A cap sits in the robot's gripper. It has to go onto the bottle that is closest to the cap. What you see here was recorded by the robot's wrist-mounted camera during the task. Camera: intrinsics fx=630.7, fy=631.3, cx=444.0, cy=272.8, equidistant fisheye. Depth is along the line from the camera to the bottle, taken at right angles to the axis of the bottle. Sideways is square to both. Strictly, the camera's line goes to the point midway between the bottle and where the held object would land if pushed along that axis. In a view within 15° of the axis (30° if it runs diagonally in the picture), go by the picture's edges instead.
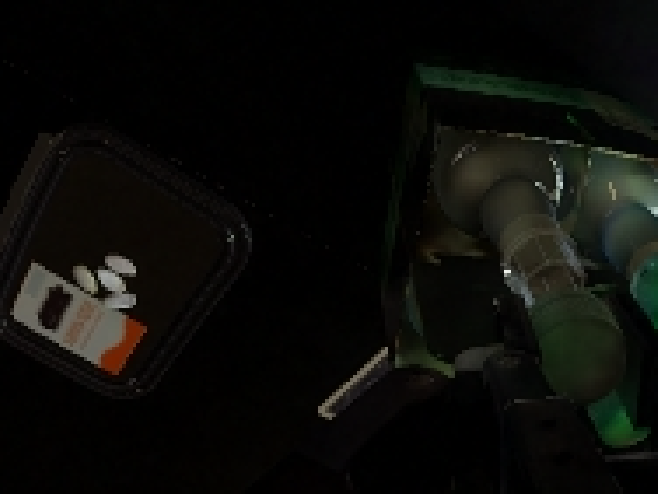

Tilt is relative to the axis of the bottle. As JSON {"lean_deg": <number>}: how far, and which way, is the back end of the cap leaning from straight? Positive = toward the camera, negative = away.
{"lean_deg": 18}
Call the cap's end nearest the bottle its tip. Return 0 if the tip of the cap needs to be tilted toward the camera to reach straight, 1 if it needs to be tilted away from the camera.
0
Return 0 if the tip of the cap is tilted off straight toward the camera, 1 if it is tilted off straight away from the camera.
1
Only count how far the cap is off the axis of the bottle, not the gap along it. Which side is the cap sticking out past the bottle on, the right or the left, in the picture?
left
